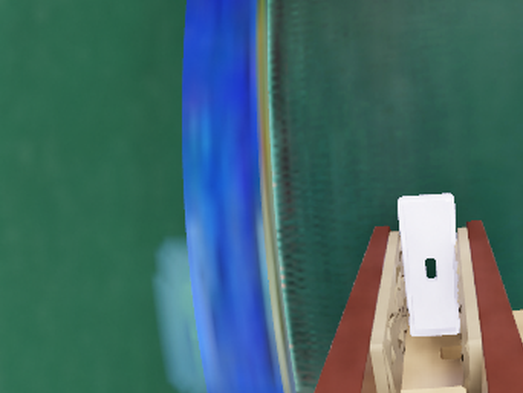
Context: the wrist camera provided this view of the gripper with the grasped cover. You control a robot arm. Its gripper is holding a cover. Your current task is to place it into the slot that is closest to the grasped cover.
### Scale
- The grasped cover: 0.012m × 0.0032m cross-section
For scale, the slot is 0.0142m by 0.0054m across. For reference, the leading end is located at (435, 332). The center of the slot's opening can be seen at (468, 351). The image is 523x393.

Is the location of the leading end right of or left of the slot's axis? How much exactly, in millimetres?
Left, 8 mm
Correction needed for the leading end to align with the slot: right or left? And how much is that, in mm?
Right, 8 mm
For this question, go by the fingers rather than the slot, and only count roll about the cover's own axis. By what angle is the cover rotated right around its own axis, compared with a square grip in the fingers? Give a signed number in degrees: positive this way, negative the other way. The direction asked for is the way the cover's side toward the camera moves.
+0.8
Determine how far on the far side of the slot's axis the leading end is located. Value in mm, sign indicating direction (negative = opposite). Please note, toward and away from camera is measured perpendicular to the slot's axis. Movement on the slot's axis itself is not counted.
0
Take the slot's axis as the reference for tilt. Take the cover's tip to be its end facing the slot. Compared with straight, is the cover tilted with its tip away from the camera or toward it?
It's tilted with its tip away from the camera.
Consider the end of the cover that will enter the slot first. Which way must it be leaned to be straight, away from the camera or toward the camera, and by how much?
Toward the camera, 2.9°
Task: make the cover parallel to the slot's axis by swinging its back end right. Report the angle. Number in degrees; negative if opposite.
-0.8
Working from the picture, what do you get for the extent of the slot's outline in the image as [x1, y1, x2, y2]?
[439, 342, 498, 359]
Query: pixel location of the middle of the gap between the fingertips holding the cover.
(431, 269)
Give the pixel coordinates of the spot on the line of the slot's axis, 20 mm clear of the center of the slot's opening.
(464, 283)
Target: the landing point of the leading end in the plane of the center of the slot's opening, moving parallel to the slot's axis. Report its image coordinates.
(437, 354)
